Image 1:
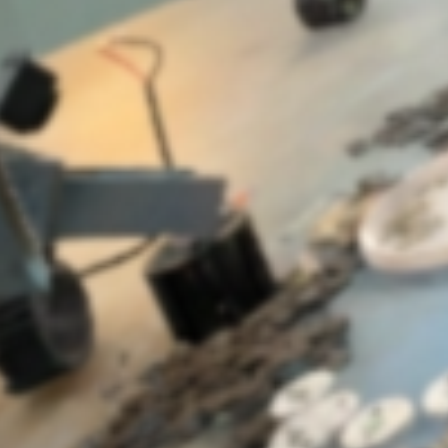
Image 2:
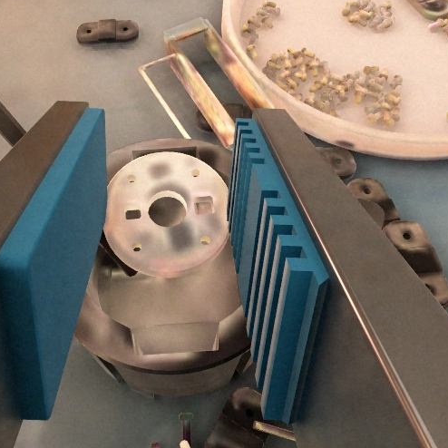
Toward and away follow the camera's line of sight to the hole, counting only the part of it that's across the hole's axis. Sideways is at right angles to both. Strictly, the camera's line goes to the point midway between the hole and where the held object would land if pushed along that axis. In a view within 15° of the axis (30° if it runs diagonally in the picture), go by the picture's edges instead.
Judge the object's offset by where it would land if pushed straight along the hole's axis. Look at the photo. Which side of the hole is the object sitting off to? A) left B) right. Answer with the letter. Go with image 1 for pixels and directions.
B
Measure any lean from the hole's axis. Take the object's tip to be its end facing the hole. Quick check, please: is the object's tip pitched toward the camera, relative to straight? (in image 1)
No
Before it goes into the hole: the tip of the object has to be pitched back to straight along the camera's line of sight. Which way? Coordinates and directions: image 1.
Toward the lens
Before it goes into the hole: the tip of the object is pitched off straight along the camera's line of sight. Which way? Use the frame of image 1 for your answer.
Away from the lens
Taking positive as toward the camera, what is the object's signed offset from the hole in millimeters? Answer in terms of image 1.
-2 mm
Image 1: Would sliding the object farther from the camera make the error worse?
Yes
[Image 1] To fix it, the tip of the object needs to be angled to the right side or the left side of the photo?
It needs to be angled to the left side.
